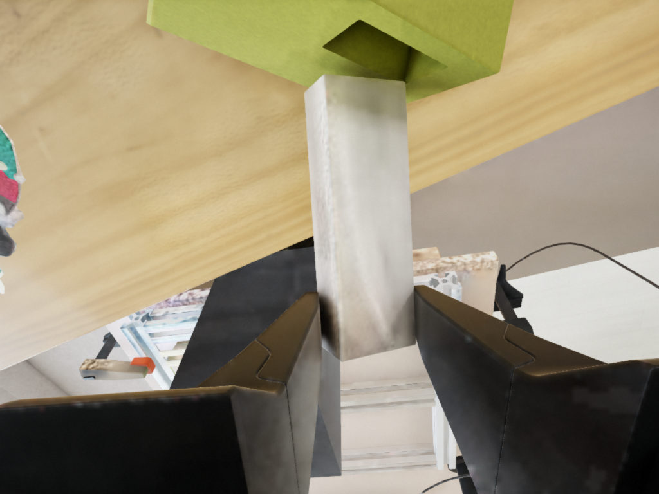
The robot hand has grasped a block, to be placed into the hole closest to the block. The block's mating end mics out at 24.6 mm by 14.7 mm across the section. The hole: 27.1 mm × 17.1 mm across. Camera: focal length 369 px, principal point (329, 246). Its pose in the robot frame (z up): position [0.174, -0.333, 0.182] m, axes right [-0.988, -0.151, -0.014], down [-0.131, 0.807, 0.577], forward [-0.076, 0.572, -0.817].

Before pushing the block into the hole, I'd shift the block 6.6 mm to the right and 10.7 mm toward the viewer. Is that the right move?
Not yet. Swing the block's tail end 14° to the left and 4° toward the viewer, pivoting on its leading end. Roll it 6° clockwise, as seen from its tail end. Then make that move, and guide it straight in.

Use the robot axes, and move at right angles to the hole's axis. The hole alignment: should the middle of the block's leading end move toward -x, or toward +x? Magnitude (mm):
-x, 5.5 mm

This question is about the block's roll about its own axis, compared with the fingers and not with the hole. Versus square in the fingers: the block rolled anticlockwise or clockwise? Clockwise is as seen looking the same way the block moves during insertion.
clockwise

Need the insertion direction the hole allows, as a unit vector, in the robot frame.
[-0.05, -0.84, -0.54]

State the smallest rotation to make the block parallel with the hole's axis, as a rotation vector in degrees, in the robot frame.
[2, 7, -12]

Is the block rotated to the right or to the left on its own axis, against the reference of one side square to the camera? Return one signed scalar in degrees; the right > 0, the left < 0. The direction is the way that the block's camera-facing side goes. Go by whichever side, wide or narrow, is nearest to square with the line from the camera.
28

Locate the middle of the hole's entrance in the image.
(384, 57)

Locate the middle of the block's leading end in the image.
(353, 86)

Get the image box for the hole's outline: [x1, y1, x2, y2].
[321, 18, 449, 85]

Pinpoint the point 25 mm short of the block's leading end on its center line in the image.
(358, 177)

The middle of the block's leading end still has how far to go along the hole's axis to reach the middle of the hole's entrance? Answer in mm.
4.2 mm

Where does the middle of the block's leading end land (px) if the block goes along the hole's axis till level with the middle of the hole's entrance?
(356, 71)

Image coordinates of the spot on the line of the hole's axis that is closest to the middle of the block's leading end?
(381, 73)
